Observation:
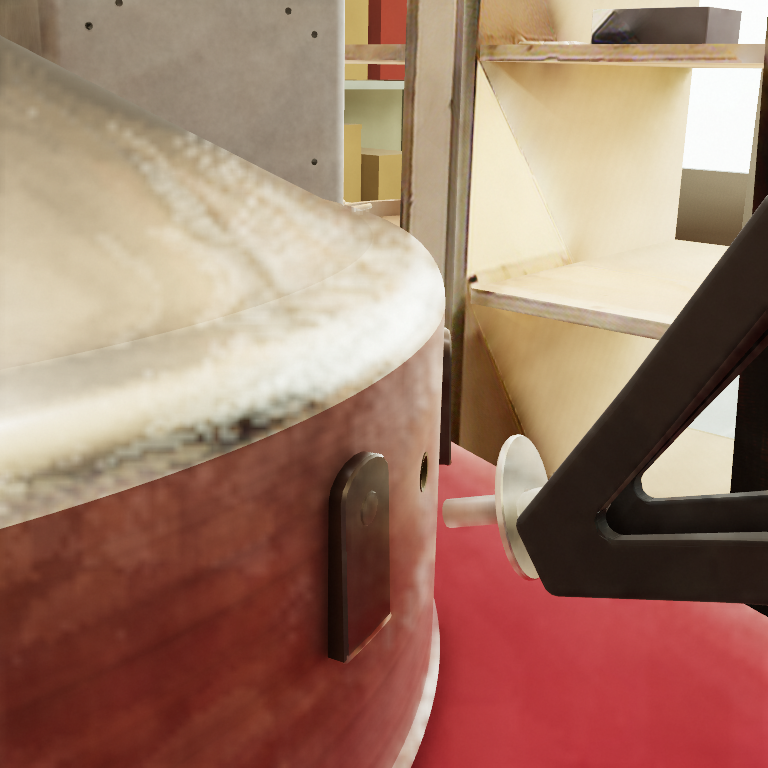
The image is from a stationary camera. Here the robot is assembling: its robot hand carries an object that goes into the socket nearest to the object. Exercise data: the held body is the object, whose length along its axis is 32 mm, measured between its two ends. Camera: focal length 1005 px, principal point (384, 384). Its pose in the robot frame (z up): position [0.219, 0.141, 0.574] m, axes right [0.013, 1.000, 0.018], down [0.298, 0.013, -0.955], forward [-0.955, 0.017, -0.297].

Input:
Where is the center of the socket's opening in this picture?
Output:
(425, 472)

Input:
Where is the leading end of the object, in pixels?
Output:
(448, 513)

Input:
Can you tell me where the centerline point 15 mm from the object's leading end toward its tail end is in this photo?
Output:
(520, 507)

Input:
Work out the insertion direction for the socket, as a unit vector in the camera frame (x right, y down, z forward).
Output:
[-0.98, -0.08, 0.20]

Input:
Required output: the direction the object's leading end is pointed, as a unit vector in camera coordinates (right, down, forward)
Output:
[-0.88, 0.14, 0.45]

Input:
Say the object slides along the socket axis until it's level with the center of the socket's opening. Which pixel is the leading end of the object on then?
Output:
(422, 510)

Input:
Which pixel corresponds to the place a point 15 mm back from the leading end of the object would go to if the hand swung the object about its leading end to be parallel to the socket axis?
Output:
(525, 521)

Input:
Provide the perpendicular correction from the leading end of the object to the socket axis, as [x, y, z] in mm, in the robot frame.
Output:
[-1.5, 0.4, 7.5]

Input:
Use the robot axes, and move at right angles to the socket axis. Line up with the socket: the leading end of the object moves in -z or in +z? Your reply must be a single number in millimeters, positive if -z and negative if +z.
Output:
-7.5

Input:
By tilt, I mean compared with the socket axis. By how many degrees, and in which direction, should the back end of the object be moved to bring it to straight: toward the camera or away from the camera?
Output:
17°, away from the camera

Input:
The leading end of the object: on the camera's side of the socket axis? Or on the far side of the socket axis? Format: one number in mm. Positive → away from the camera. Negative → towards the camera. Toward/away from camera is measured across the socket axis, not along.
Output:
1.6

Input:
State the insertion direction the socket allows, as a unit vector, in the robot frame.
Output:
[-0.22, -0.97, 0.00]

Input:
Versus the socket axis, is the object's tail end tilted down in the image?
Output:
No

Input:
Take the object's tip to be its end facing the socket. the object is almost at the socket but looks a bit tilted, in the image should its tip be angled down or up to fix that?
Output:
its tip should be angled up.

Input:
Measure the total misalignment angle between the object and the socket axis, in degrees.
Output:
20°
